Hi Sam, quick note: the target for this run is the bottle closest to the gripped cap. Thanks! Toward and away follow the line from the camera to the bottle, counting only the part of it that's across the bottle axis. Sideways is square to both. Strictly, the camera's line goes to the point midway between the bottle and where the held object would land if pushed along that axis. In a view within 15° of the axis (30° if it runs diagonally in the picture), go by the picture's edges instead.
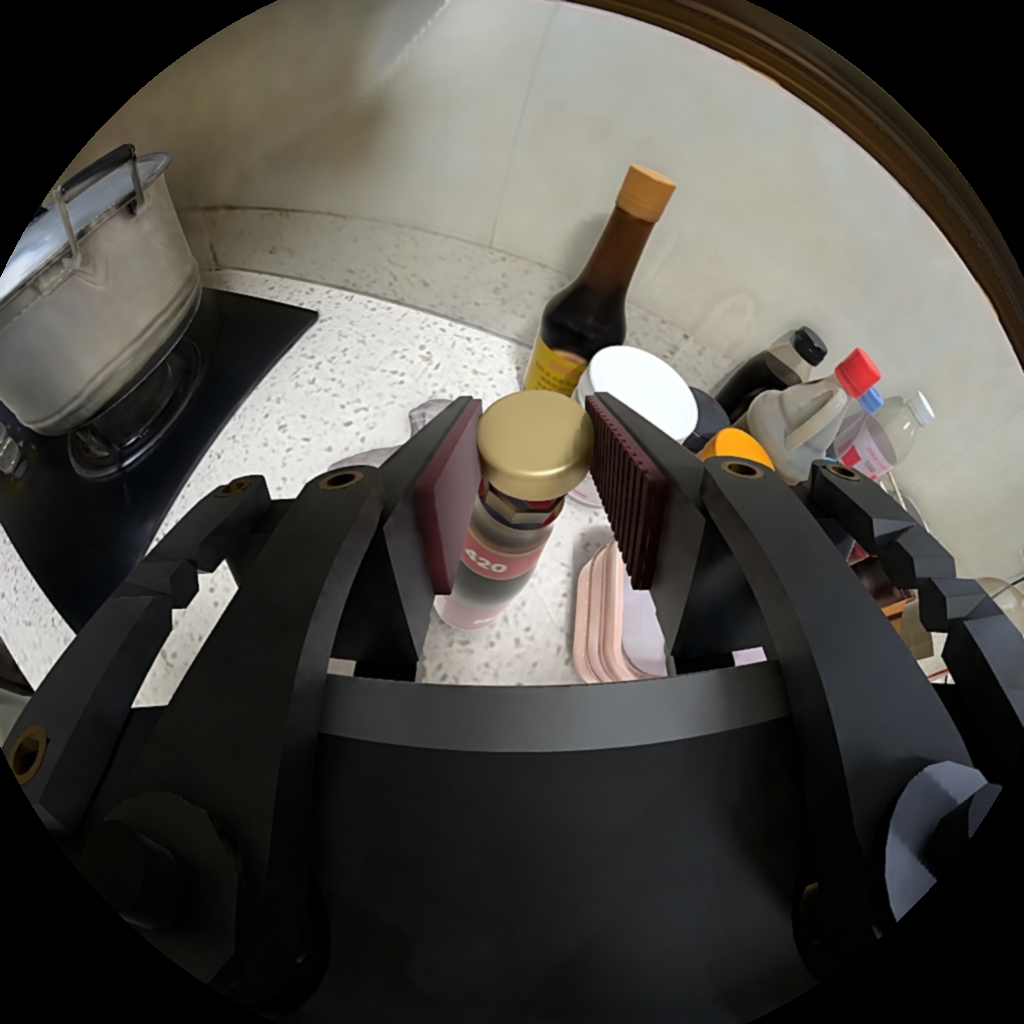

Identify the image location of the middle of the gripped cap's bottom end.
(535, 454)
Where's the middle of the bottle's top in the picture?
(528, 475)
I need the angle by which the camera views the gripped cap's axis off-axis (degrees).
39 degrees
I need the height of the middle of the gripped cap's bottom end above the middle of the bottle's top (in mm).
9.4 mm
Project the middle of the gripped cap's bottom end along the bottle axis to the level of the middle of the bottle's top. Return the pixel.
(527, 470)
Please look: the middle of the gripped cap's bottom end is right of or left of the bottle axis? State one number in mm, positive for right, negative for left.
-0.9
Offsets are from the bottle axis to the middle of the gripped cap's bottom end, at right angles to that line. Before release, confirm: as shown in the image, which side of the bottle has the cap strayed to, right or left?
Left
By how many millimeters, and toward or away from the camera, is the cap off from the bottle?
1.6 mm away from the camera.
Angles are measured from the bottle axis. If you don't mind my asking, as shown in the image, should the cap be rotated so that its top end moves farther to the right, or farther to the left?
Its top end should move 17° farther to the right.
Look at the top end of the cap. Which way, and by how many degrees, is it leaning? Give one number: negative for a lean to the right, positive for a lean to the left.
+17°
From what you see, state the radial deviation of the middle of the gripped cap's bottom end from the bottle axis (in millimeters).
1.9 mm
